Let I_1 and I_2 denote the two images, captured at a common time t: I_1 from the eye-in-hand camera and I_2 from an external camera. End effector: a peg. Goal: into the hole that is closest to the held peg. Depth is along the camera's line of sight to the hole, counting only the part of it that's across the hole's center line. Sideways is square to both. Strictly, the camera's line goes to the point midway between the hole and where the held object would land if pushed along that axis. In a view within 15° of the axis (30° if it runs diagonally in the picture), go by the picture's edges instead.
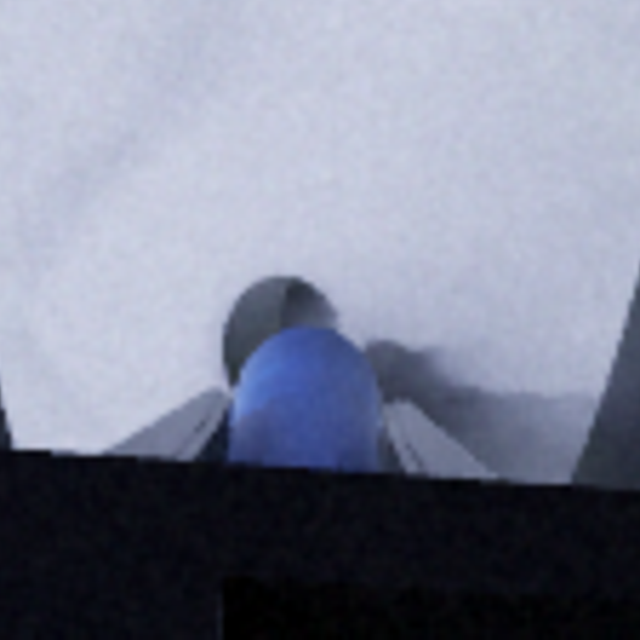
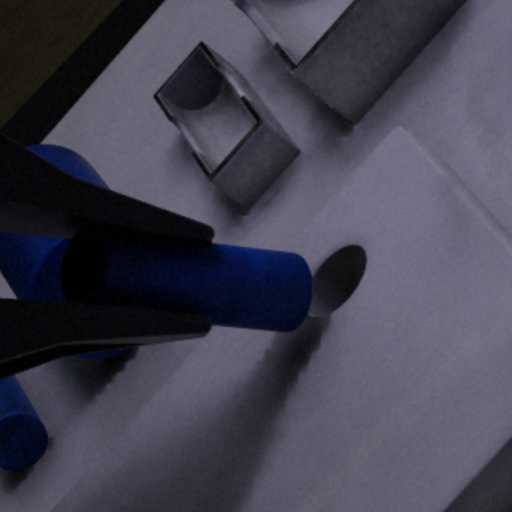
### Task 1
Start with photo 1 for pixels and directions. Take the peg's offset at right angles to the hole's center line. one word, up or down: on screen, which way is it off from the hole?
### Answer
down

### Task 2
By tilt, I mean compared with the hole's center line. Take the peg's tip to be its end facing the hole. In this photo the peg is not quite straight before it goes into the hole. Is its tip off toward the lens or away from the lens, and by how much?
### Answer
Away from the lens, 23°

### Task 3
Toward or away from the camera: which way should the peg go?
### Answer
Away from the camera

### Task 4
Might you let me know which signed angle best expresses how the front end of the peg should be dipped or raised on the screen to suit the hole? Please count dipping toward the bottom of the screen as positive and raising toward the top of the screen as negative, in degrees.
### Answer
+15°
